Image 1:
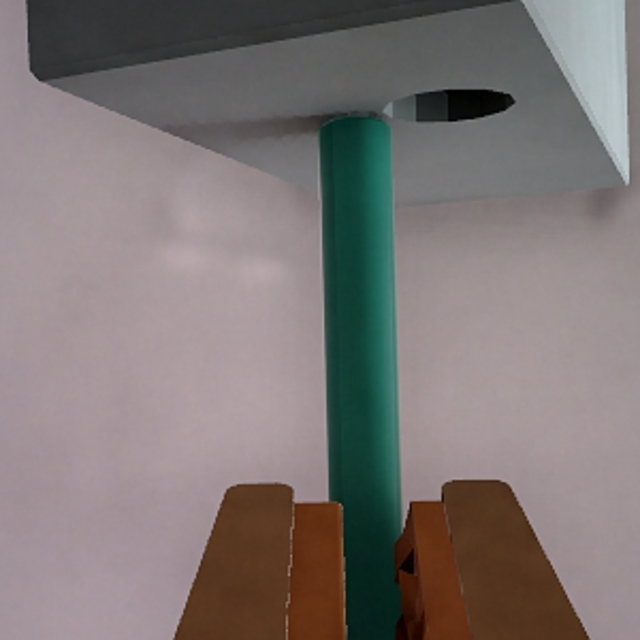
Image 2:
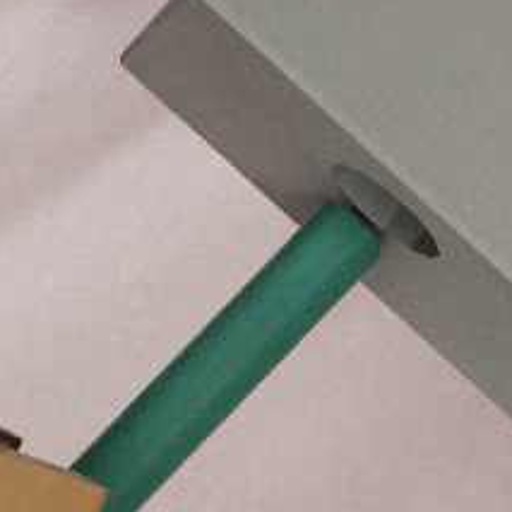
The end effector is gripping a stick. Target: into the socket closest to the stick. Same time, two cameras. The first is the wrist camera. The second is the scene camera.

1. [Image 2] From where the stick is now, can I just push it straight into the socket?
Not yet. Tilt the stick's back end 3° right, pivoting on its leading end. Move the stick 7 mm toward the camera. Then push it straight in.
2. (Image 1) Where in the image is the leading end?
(354, 125)
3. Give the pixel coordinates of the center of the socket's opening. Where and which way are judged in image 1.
(448, 106)
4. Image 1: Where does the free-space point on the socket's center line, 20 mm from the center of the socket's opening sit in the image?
(458, 411)
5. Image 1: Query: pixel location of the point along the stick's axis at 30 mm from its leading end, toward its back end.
(366, 568)
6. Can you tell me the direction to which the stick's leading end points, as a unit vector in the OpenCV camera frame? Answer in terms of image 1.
[-0.03, -1.00, 0.03]
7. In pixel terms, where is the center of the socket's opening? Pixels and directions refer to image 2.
(385, 211)
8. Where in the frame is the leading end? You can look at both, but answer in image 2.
(355, 226)
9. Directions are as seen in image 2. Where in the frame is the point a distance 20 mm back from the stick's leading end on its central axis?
(138, 452)
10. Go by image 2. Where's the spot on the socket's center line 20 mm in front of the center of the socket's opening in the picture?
(174, 458)
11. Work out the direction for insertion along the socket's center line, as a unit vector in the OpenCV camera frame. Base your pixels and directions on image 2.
[0.64, -0.75, 0.19]
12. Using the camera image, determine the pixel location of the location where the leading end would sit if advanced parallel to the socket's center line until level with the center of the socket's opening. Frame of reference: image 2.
(359, 221)
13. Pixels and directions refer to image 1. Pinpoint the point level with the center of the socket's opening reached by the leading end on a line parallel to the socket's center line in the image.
(354, 119)
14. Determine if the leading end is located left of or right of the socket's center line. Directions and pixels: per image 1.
left
